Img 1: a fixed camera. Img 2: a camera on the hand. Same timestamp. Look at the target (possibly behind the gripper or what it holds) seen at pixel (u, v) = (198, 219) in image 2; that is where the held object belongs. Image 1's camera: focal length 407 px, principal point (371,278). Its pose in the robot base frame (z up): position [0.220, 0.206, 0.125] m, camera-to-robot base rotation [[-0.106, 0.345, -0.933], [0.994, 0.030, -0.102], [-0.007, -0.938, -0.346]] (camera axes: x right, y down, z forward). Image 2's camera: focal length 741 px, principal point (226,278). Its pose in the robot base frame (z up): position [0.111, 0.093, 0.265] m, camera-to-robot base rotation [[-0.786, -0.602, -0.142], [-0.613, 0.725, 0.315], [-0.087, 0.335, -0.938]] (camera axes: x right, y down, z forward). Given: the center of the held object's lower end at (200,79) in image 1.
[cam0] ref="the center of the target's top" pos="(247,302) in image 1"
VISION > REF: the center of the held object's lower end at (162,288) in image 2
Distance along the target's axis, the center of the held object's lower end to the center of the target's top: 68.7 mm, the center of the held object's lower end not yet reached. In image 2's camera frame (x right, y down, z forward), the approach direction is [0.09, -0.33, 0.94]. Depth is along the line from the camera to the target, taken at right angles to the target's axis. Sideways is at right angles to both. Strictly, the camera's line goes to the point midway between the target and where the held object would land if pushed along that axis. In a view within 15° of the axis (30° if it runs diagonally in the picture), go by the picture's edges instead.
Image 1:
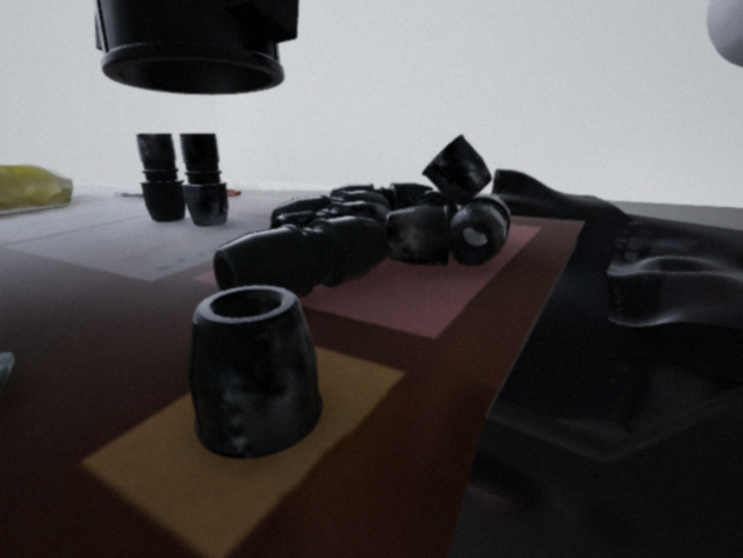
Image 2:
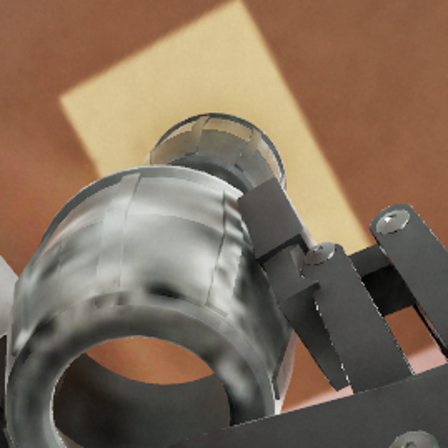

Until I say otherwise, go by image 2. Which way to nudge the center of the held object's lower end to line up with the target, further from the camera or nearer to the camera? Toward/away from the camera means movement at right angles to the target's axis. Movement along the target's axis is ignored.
further
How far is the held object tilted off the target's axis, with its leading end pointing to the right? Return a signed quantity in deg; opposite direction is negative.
-6
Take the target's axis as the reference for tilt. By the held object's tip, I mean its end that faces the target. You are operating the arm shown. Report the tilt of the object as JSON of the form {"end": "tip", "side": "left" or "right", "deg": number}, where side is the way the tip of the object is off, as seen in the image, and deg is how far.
{"end": "tip", "side": "left", "deg": 6}
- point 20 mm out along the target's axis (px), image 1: (240,245)
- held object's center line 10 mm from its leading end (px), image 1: (195,39)
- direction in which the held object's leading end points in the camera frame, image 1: [0.04, 0.97, 0.25]
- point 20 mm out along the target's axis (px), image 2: (189,240)
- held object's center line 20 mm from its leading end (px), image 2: (154,335)
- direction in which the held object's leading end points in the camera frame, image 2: [-0.02, -0.36, 0.93]
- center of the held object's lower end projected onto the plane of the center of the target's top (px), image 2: (205,201)
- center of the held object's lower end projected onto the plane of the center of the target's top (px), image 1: (231,303)
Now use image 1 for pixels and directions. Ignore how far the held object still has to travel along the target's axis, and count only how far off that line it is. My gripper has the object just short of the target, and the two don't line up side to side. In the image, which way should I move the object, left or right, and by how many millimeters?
Right, 5.4 mm
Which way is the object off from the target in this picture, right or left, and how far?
Left, 5.4 mm
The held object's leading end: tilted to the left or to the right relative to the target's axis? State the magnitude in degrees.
0°
